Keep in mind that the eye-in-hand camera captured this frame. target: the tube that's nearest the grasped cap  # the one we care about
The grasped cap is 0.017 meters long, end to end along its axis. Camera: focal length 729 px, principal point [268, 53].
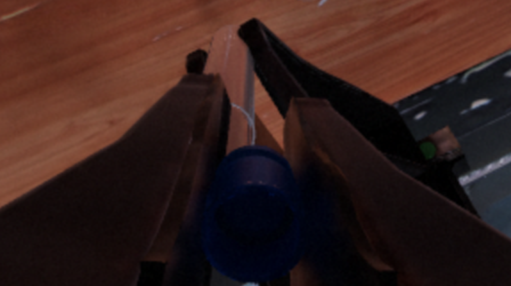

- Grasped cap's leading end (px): [254, 177]
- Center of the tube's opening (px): [220, 134]
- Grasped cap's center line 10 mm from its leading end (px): [254, 209]
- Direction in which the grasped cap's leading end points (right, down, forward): [-0.02, -0.24, 0.97]
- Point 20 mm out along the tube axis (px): [214, 179]
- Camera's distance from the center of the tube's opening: 12.8 cm
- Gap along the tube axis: 2.54 cm
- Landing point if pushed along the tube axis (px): [254, 120]
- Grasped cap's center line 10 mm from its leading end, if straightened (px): [254, 208]
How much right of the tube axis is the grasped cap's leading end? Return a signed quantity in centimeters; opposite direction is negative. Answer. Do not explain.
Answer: 0.57
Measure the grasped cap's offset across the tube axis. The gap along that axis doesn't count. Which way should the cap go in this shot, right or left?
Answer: It should go left.
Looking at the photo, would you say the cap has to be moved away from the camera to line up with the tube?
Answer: Yes
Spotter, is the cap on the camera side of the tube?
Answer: Yes
